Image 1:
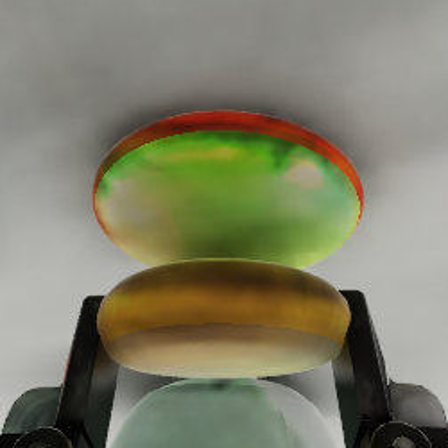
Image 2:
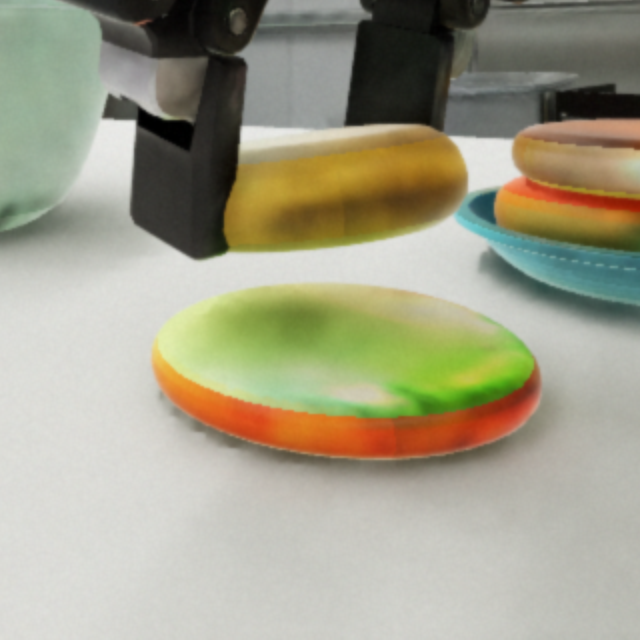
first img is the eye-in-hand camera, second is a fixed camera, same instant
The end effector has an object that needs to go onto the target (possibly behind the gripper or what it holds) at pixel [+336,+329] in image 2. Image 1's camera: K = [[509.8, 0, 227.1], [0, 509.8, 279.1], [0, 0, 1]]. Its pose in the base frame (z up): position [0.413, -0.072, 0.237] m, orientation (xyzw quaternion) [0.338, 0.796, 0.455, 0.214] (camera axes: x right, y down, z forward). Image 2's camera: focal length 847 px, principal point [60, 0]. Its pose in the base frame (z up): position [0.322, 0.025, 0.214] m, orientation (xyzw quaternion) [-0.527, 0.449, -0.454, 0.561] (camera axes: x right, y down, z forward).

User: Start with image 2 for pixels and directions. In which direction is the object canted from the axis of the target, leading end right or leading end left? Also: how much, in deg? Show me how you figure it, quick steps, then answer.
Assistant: Leading end at [309, 232]
10 mm back along its center line: [301, 183]
If it were straight, that would be at [307, 183]
The difference has a component of 6.3 px left
At about 5.05 px/mm, that's 6.3 / 5.05 = 1.2 mm
Its back end leans asin(1.2 / 10) = 7° that way, so its leading end points right
Answer: 7 degrees right
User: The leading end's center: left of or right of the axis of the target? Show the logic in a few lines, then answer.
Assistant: Leading end at [309, 232], target at [336, 329]
Gap along the axis ≈ 18.3 mm
Pushed straight on, it lands at [312, 323]
Its miss has a component of 23.2 px left
Scale that way ≈ 5.2 px/mm
Offset = 23.2 / 5.2 = 4.5 mm
Answer: left
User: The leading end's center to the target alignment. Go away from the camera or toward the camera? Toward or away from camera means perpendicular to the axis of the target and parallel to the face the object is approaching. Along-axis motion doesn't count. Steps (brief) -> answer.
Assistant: Image 2: leading end at [309, 232], target at [336, 329]
Image 1: leading end at [226, 292], target at [224, 226]
Let g be the gap along the axis, d the offset away from image 2's camera, and s the offset to the right in image 2
s ≈ -4.5 mm
In image 2 it looks 18.2 mm out along the axis: 0.95 g + 0.32 d = 18.2
In image 1 it looks 1.2 mm across the axis (right is positive): -0.73 d - 0.68 s = 1.2
Solving: g = 18.3 mm, d = 2.5 mm
Answer: toward
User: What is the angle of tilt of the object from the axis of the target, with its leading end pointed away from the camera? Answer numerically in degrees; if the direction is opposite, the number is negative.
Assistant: -5
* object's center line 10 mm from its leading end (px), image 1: [226, 328]
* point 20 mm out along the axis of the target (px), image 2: [332, 228]
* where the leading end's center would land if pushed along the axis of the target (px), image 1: [228, 236]
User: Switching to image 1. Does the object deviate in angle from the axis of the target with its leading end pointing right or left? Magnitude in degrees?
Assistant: 1 degree left
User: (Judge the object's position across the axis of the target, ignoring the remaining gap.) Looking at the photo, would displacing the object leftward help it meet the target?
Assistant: Yes
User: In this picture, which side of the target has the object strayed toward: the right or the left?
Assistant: It has strayed toward the right.
